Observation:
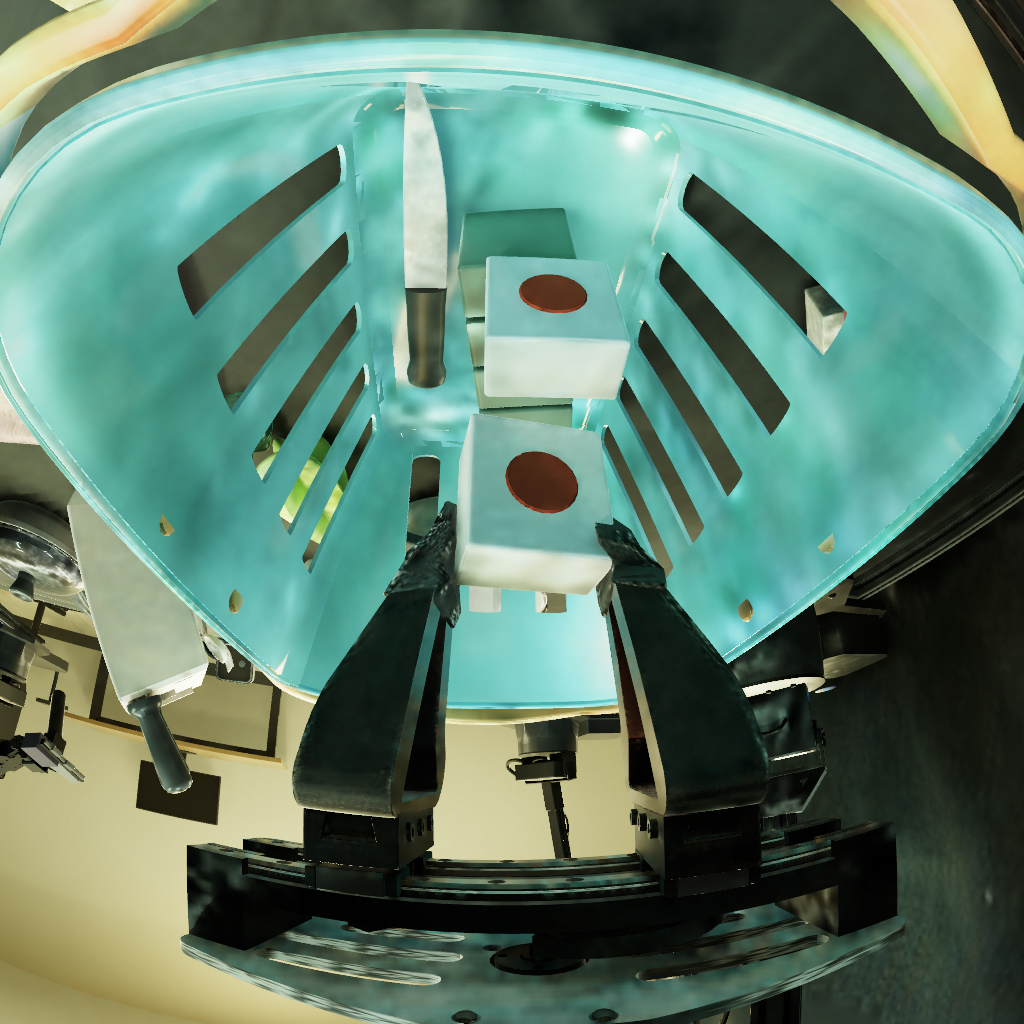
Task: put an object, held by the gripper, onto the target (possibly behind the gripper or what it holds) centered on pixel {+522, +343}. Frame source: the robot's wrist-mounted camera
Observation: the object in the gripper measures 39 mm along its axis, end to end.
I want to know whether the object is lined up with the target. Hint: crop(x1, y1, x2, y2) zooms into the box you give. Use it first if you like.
crop(340, 260, 740, 660)
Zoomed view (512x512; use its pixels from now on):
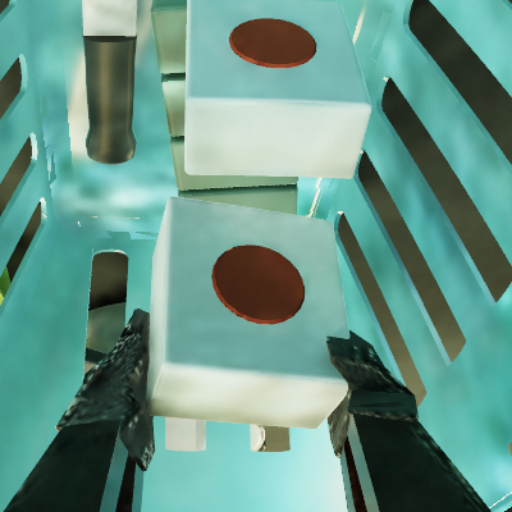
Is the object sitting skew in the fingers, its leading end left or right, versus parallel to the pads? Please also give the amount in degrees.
0°
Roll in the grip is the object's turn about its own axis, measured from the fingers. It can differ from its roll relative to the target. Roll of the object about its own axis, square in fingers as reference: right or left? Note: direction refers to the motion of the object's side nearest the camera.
right
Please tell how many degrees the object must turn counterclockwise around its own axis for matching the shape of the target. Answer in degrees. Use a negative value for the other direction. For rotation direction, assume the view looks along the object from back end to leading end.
17
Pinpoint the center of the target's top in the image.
(233,106)
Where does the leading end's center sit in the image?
(240,237)
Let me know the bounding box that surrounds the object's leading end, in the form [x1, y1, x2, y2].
[152, 192, 334, 275]
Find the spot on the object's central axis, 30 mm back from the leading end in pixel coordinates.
(246,359)
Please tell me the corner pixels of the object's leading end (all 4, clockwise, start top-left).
(168,192), (334,218), (302,275), (152,255)
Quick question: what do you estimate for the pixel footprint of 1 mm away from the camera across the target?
3.0
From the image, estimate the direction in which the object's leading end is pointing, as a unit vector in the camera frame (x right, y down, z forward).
[-0.02, -0.84, 0.54]
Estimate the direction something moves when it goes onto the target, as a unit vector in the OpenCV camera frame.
[-0.02, -0.85, 0.53]
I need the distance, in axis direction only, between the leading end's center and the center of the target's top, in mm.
44.3 mm
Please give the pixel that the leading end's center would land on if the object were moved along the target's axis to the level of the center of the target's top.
(233,105)
